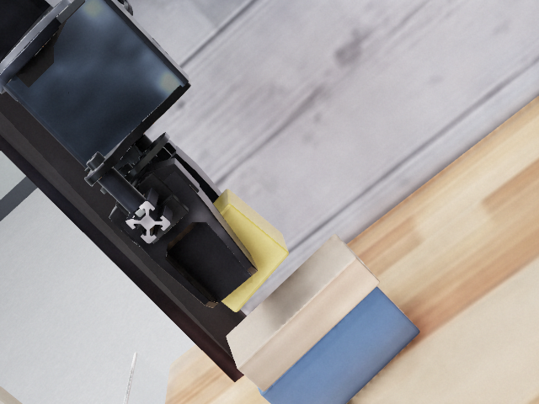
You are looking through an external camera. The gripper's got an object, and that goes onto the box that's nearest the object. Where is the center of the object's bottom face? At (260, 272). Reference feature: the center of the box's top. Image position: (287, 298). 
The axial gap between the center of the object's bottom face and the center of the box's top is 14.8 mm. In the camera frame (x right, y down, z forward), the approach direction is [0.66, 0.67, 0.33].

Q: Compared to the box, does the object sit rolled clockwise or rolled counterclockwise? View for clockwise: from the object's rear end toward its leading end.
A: clockwise
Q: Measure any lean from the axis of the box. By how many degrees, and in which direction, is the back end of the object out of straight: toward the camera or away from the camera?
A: 8°, away from the camera
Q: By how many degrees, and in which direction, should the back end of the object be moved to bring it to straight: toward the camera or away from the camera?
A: 8°, toward the camera
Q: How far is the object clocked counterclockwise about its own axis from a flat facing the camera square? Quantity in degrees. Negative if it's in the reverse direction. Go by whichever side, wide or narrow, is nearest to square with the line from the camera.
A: -11
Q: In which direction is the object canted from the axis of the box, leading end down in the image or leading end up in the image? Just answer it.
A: up
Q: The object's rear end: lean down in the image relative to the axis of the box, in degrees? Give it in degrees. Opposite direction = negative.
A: 5
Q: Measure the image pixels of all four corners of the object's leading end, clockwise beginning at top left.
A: (283, 234), (290, 254), (236, 314), (234, 289)
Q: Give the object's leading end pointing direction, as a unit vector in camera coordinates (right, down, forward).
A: [0.75, 0.63, 0.20]
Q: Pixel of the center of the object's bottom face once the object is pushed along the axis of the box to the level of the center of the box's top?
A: (287, 298)
